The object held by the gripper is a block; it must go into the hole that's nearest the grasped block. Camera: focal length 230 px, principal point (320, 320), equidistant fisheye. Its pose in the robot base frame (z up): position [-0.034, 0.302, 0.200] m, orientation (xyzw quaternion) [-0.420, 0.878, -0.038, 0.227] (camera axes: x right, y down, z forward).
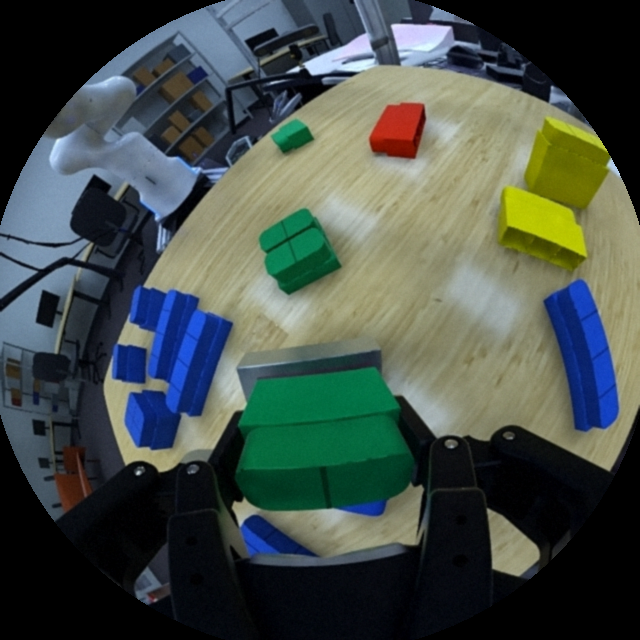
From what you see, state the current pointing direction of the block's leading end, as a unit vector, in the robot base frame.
[0.61, 0.00, -0.79]
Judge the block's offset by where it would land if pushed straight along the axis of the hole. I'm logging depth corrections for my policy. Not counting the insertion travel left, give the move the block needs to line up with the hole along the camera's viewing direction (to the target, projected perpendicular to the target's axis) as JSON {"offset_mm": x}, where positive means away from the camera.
{"offset_mm": 13.5}
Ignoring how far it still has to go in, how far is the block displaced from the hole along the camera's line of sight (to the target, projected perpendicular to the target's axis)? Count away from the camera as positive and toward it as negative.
-13.5 mm
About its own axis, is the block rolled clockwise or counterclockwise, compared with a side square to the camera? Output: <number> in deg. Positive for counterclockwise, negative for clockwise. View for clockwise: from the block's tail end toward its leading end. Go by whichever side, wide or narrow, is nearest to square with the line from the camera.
2.5
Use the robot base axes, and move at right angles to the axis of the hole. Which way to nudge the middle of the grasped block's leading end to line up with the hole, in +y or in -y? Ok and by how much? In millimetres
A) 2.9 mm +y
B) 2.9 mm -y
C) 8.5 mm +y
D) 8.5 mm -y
C
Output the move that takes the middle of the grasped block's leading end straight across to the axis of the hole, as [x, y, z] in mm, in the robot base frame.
[-8.2, 8.5, -6.5]
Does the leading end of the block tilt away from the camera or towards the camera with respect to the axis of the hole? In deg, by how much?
Away, 0.9°
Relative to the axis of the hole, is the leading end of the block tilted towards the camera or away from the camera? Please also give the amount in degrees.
Away, 0.9°
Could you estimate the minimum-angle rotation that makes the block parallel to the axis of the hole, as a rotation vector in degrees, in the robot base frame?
[0, -1, 0]
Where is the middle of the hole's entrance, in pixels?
(317, 395)
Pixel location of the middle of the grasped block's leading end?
(319, 399)
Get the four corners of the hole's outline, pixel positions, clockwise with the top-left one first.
(265, 380), (364, 367), (366, 407), (275, 418)
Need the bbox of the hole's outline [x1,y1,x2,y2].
[265, 367, 366, 418]
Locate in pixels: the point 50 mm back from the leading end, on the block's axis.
(324, 472)
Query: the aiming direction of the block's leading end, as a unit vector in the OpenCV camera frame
[-0.04, -0.23, 0.97]
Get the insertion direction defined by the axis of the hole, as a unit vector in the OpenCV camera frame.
[-0.05, -0.25, 0.97]
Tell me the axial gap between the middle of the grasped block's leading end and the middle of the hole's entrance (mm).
24.7 mm
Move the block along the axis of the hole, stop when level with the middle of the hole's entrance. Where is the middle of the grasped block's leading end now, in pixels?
(317, 377)
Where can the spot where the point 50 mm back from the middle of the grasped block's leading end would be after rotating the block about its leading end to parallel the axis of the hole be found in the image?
(326, 473)
